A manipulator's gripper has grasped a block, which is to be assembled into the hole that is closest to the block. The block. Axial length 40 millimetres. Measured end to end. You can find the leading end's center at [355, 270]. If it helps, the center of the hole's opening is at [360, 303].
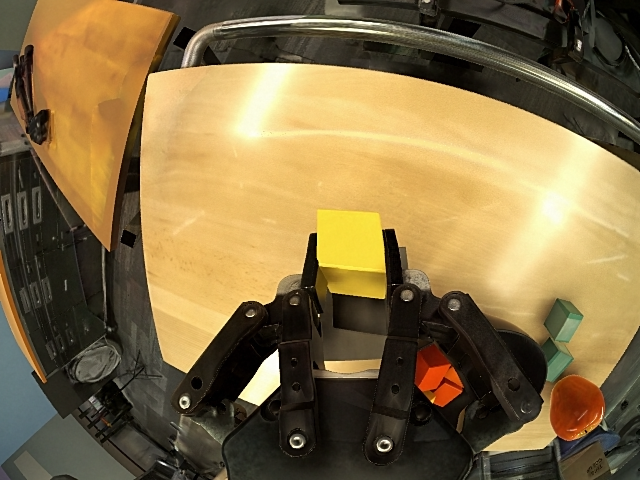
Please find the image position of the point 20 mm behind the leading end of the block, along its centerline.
[353, 255]
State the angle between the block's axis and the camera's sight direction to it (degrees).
24
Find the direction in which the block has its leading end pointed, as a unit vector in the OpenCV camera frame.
[0.19, 0.49, 0.85]
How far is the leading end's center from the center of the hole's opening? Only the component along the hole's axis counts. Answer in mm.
Can't tell exactly when looking along the axis: roughly 0 to 11 mm. A look from the side would settle it.
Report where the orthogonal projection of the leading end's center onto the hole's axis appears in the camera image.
[361, 301]
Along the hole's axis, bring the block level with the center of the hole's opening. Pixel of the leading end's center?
[355, 273]
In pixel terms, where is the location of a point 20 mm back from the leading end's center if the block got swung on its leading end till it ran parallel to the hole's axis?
[357, 258]
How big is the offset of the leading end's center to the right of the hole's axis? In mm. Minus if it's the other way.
-2.4
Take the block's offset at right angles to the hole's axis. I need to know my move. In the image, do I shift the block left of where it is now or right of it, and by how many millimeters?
Right of it, 2.4 mm
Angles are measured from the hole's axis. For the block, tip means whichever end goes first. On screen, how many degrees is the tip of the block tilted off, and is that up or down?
6°, down
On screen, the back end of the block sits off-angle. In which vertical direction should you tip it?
Down
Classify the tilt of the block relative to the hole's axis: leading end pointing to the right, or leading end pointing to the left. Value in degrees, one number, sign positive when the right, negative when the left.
7
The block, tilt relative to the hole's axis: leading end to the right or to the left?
right
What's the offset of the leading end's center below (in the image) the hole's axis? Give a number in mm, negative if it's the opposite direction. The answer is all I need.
-19.3
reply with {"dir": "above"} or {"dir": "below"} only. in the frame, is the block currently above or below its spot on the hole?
{"dir": "above"}
